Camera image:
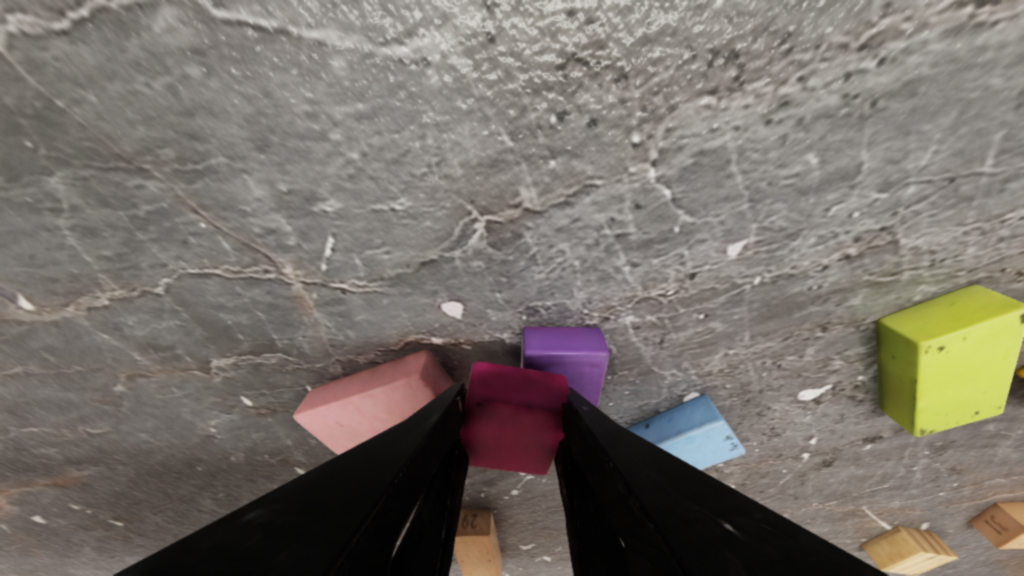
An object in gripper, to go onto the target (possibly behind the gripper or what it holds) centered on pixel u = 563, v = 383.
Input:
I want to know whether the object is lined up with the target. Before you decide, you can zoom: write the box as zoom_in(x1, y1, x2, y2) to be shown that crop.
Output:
zoom_in(270, 220, 620, 570)
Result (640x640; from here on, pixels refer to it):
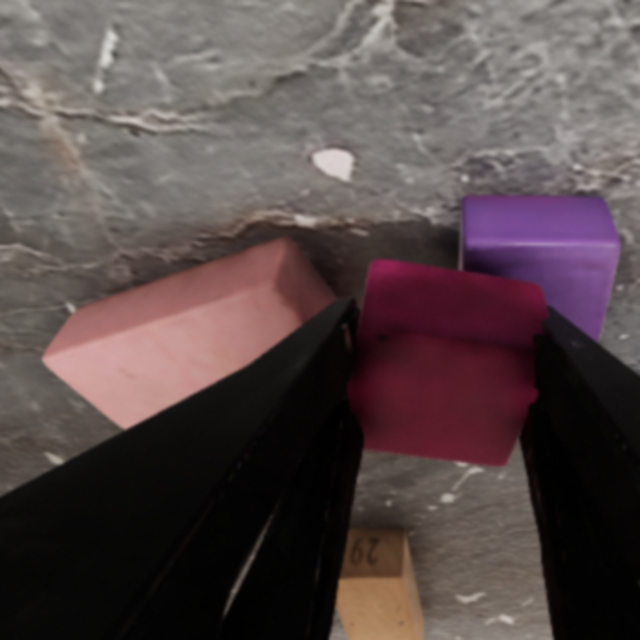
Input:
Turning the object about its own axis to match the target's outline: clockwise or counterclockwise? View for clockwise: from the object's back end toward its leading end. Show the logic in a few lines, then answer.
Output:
Across its leading end, its midline runs from (359, 316) to (520, 341)
Matched to the target, that would run from (358, 328) to (523, 330)
So it's rolled about 11° clockwise
Answer: counterclockwise
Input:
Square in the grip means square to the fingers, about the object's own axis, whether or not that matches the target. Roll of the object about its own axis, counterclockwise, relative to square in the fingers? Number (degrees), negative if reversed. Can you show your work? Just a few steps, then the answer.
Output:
Across its leading end, its midline runs from (359, 316) to (520, 341)
Square in the fingers, that would run from (358, 329) to (523, 329)
So it's rolled about 12° clockwise
Answer: -12
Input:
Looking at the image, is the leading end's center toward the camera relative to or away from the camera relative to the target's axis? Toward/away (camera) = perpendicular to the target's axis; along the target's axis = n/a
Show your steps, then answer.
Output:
Leading end at (440, 329), target at (536, 298)
Gap along the axis ≈ 10.1 mm
Pushed straight on, it lands at (441, 287)
Its miss has a component of 17.1 px toward the camera
Scale that way ≈ 3.56 px/mm
Offset = 17.1 / 3.56 = 4.8 mm
Answer: toward
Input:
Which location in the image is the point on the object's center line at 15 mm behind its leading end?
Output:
(440, 403)
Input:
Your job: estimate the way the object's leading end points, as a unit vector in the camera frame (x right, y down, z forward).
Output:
[0.00, -0.48, 0.88]
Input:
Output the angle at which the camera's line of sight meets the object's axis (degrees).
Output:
48 degrees
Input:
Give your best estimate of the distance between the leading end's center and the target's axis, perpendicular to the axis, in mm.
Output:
19.3 mm
